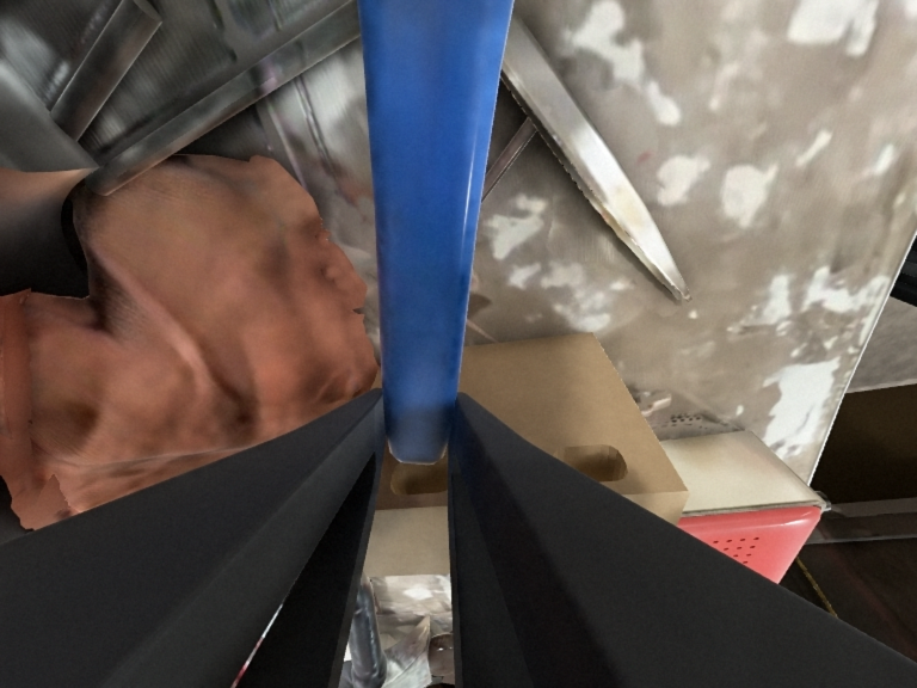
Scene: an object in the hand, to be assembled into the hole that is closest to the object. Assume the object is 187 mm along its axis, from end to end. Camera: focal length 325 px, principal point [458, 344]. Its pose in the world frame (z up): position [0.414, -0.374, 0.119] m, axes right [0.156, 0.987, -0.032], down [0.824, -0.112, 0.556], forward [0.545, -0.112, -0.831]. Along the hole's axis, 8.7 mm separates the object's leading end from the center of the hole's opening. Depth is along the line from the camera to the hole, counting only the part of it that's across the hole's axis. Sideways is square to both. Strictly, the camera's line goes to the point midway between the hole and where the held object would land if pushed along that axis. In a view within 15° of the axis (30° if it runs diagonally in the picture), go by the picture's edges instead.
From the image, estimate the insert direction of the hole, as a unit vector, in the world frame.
[1.00, 0.00, 0.00]
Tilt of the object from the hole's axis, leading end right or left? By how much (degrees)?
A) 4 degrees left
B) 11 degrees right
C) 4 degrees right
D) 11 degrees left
D
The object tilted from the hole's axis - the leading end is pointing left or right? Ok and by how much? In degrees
left, 11 degrees
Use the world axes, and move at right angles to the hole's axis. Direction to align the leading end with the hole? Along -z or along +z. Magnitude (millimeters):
-z, 0.1 mm
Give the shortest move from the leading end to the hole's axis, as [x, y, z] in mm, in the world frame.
[0.0, -0.6, -0.1]
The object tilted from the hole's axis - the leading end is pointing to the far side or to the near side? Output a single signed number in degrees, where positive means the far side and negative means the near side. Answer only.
13
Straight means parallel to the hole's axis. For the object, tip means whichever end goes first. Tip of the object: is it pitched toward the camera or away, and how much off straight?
Away, 13°
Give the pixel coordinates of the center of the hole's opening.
[422, 475]
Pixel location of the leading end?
[417, 455]
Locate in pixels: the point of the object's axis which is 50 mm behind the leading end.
[425, 299]
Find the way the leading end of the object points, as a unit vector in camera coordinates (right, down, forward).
[-0.11, 0.75, 0.65]
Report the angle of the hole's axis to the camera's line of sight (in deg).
37 degrees
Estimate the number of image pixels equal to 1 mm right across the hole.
3.6
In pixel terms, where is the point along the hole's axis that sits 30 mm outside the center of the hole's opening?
[394, 397]
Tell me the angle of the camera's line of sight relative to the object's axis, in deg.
30 degrees
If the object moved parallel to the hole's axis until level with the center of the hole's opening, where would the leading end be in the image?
[424, 475]
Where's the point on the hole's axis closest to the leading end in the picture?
[415, 455]
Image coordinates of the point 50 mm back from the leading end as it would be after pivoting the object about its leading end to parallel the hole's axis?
[357, 284]
